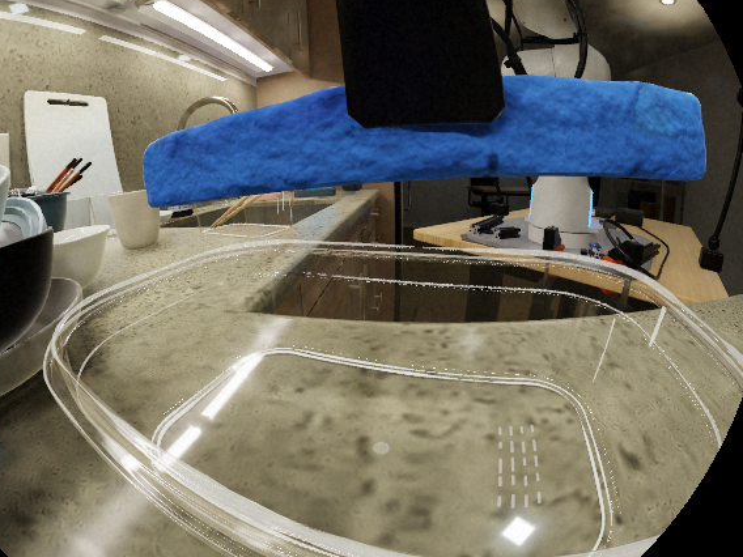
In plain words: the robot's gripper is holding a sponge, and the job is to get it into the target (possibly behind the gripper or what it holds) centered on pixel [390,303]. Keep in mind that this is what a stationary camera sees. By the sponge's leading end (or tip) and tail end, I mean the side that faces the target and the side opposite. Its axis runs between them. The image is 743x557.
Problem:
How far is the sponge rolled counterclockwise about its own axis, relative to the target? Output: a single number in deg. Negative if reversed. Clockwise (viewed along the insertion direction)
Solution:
3

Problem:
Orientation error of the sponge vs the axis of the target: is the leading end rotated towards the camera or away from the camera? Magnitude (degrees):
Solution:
towards, 1 deg

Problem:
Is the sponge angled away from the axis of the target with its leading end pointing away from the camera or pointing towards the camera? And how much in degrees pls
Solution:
towards, 1 deg

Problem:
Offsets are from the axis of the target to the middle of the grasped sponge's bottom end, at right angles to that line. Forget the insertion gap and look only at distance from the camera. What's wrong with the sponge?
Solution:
Too far from the camera.

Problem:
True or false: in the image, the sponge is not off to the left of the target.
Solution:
True

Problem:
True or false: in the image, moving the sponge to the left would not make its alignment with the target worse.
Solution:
True

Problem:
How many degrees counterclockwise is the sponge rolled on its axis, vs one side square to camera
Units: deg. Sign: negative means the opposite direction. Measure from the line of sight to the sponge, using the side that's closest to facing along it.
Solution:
-3

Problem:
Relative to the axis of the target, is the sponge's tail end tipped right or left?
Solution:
left

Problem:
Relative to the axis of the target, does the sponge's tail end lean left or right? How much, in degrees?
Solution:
left, 3 deg

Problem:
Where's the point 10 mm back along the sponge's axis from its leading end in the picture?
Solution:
(418, 136)

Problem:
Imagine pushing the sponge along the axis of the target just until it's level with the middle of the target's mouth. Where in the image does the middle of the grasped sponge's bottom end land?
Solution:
(420, 296)
